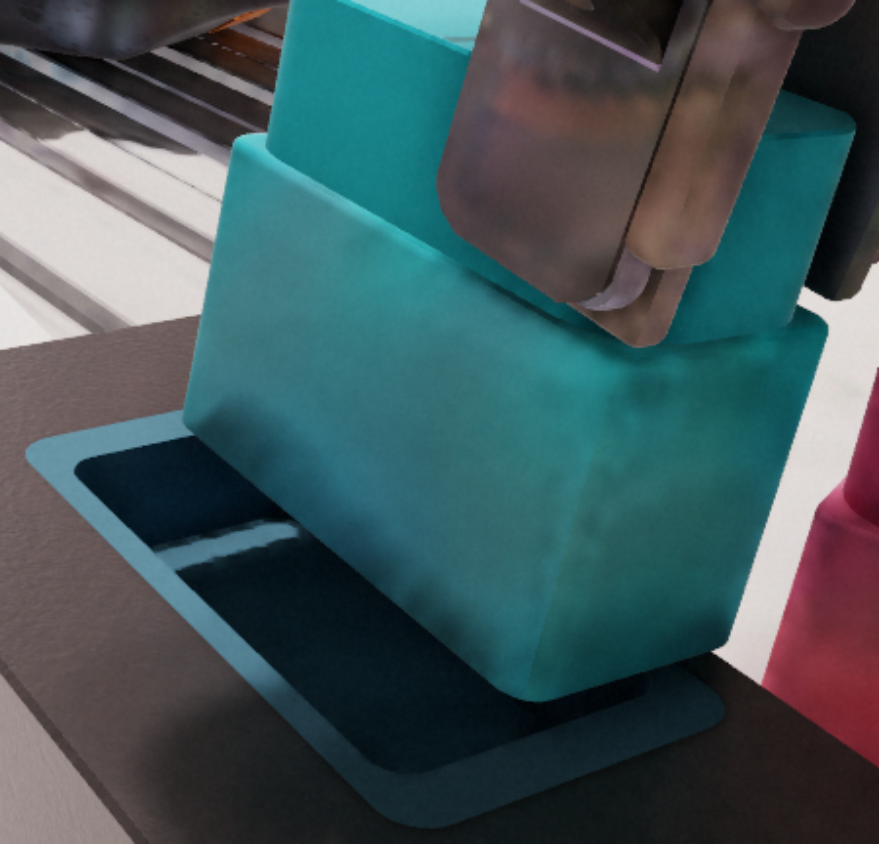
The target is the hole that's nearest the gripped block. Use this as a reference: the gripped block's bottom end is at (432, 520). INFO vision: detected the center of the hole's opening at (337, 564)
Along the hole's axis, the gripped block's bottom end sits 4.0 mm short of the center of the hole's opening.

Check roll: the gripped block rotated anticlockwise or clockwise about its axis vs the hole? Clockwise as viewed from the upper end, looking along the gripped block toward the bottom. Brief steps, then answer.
Across its bottom, its midline runs from (273, 399) to (637, 675)
Matched to the hole, that would run from (279, 398) to (631, 677)
So it's rolled about 2° anticlockwise
Answer: Anticlockwise

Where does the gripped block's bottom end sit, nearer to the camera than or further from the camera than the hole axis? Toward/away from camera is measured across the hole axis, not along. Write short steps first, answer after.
Bottom at (432, 520), hole at (337, 564)
Gap along the axis ≈ 4.0 mm
Pushed straight in, it lands at (428, 549)
Its miss has a component of 28.4 px further from the camera
Scale that way ≈ 4.43 px/mm
Offset = 28.4 / 4.43 = 6.4 mm
Answer: Further

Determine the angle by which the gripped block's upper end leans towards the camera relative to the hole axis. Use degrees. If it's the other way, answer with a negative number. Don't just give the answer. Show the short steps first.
If it were straight, the gripped block would be seen about 61° from end-on
It's seen about 62° from end-on
Its upper end leans 62 - 61 = 1° further from the camera, so its bottom points nearer to the camera
Answer: -1

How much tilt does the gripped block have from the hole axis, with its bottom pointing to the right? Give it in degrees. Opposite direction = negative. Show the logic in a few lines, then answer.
Bottom at (432, 520)
30 mm back along its center line: (491, 281)
If it were straight, that would be at (472, 280)
The difference has a component of 19.9 px to the right
At about 9.46 px/mm, that's 19.9 / 9.46 = 2.1 mm
Its upper end leans asin(2.1 / 30) = 4° that way, so its bottom points to the left
Answer: -4
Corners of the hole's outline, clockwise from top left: (61, 463), (298, 412), (670, 686), (392, 784)
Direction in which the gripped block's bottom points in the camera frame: [-0.13, 0.89, 0.45]
